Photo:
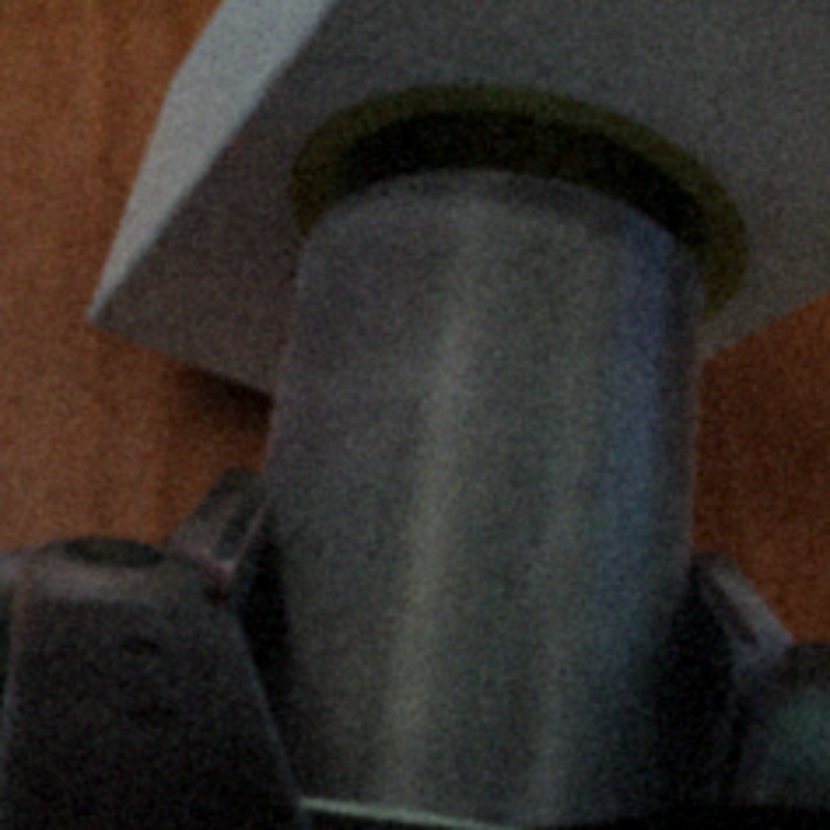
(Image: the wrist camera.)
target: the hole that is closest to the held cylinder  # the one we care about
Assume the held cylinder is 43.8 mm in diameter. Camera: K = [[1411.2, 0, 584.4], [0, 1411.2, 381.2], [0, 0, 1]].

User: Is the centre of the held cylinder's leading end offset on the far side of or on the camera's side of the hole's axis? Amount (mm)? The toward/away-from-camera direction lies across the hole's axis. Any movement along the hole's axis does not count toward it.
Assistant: Camera's side, 2.5 mm
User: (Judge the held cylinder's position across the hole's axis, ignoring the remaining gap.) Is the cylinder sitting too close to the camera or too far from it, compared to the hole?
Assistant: Too close
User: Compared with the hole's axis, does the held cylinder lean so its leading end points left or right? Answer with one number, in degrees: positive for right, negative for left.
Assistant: -3.5
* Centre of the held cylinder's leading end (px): (504, 289)
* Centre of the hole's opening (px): (517, 238)
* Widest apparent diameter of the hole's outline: 394 px
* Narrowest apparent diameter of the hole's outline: 220 px
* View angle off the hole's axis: 56.3 degrees
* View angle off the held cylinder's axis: 58.8 degrees
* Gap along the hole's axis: 8.6 mm
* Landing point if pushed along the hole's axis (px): (516, 225)
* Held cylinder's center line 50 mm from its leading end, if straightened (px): (416, 740)
